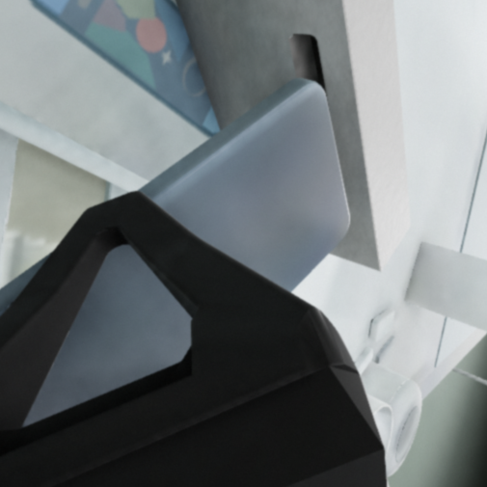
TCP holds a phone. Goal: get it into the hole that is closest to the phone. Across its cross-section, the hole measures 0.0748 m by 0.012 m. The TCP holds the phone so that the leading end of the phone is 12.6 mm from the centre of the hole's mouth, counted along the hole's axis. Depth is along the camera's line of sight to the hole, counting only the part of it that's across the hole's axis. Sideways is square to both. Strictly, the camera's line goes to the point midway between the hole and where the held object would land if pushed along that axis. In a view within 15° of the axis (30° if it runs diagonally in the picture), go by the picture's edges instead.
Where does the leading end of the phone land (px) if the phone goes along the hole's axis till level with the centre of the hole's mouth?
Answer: (349, 138)
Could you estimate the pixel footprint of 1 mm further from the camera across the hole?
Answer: 1.8
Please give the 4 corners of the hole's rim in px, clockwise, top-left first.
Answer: (287, 33), (315, 34), (346, 203), (322, 197)
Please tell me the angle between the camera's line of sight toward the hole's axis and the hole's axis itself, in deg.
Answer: 47°
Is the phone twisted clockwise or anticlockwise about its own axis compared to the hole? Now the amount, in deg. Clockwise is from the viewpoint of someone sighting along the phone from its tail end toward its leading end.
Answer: Clockwise, 1°
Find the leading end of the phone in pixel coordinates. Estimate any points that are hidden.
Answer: (332, 157)
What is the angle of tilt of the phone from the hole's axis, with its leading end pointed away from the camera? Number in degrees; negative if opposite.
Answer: -8
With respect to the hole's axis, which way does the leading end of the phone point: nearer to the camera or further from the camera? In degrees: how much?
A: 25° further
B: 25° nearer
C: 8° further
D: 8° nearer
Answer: D
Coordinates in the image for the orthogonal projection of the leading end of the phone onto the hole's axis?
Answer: (301, 144)
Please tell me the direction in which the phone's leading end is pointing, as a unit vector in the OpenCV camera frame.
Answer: [0.68, -0.58, 0.45]
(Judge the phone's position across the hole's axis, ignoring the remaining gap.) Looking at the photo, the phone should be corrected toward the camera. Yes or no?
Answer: No
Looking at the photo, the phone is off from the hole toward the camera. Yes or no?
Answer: Yes
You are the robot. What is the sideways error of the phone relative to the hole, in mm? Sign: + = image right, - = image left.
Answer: +11.4 mm
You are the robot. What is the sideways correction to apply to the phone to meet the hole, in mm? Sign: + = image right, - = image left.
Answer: -11.4 mm
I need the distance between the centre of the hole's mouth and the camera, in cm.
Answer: 18.7 cm
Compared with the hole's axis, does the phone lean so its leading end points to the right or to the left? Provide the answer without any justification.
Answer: Right
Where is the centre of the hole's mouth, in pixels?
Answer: (319, 126)
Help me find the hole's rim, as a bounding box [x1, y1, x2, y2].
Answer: [287, 33, 346, 203]
